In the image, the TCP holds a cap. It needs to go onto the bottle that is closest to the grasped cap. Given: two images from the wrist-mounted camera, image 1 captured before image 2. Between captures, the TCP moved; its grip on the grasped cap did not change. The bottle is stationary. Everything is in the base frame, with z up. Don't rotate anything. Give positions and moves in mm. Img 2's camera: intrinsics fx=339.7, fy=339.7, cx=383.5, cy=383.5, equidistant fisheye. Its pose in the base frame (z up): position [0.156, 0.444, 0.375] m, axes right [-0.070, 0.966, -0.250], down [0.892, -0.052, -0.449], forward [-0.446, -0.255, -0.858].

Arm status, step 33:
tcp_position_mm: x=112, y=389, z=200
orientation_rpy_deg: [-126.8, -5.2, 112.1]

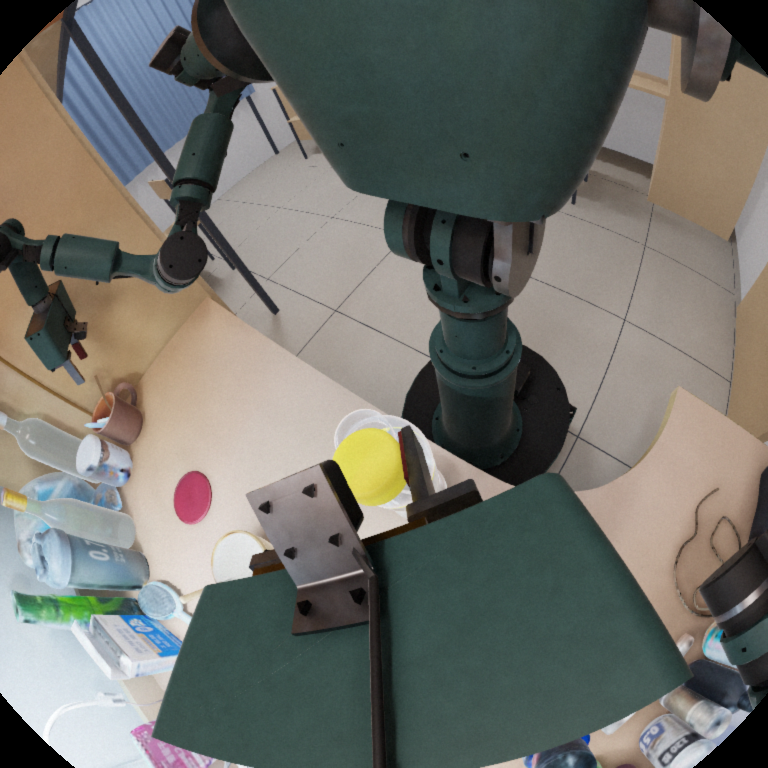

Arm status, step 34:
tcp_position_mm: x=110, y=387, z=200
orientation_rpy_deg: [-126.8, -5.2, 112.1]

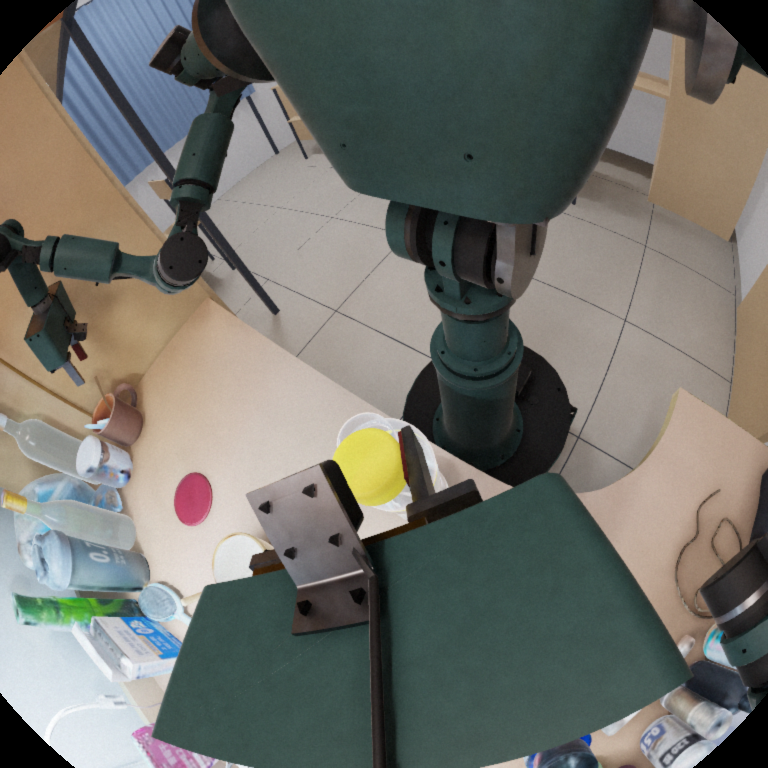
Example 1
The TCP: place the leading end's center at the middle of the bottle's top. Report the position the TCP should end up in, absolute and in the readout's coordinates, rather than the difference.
x=88, y=375, z=189
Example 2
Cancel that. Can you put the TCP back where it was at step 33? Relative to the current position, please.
x=2, y=2, z=0
